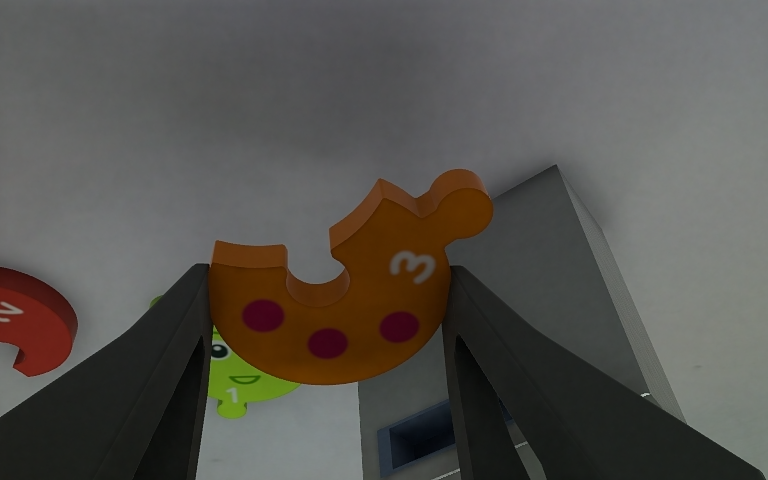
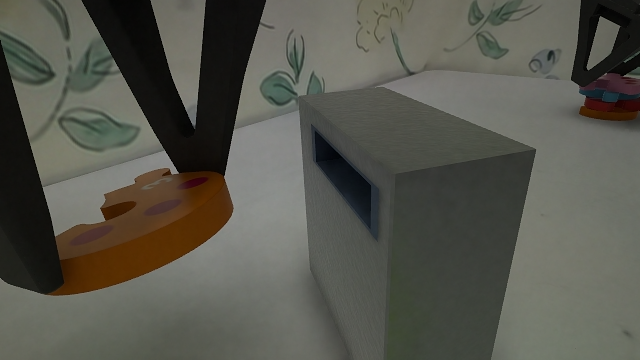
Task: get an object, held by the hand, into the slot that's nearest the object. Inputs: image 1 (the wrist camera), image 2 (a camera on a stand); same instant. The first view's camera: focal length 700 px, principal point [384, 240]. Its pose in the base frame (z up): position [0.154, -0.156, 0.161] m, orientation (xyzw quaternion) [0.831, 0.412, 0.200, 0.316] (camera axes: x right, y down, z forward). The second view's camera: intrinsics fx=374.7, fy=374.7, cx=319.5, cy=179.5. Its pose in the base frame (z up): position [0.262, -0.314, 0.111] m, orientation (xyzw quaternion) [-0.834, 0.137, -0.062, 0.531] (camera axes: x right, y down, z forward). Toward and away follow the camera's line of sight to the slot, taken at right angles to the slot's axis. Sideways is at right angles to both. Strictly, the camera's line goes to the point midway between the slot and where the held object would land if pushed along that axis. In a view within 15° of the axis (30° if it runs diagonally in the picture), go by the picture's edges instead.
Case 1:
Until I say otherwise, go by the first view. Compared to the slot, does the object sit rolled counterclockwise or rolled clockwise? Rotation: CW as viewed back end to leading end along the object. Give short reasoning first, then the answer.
Across its leading end, its midline runs from [360, 373] to [423, 339]
Matched to the slot, that would run from [360, 369] to [424, 342]
So it's rolled about 8° counterclockwise
Final answer: counterclockwise
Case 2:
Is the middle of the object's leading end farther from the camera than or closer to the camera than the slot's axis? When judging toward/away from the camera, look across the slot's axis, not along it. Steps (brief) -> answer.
The first view: leading end at [391, 356], slot at [465, 416]
The second view: leading end at [229, 195], slot at [337, 171]
Let g be the gap along the axis, d the offset away from the first view's camera, and s the offset downward in the first view
s ≈ -0.2 mm
In the first view it looks 20.7 mm out along the axis: 0.63 g + 0.77 d = 20.7
In the second view it looks 29.3 mm out along the axis: 0.95 g - 0.05 d - 0.29 s = 29.3
Solving: g = 30.9 mm, d = 1.6 mm
Final answer: farther
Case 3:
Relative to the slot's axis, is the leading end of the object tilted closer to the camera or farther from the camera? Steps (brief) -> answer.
Leading end at [391, 356]
30 mm back along its center line: [315, 266]
If it were straight, that would be at [305, 286]
The difference has a component of 6.1 px farther from the camera
At about 2.79 px/mm, that's 6.1 / 2.79 = 2.2 mm
Its back end leans asin(2.2 / 30) = 4° that way, so its leading end points closer to the camera
Final answer: closer
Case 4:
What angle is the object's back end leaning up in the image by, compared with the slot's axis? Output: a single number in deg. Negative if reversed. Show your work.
Leading end at [391, 356]
30 mm back along its center line: [315, 266]
If it were straight, that would be at [305, 286]
The difference has a component of 22.4 px up in the image
At about 5.02 px/mm, that's 22.4 / 5.02 = 4.5 mm
Its back end leans asin(4.5 / 30) = 9° that way, so its leading end points down in the image
Final answer: 9
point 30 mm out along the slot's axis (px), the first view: [396, 361]
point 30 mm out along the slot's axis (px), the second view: [231, 189]
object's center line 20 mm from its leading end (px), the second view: [152, 216]
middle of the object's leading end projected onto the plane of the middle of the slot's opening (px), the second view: [338, 176]
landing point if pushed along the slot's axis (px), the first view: [462, 412]
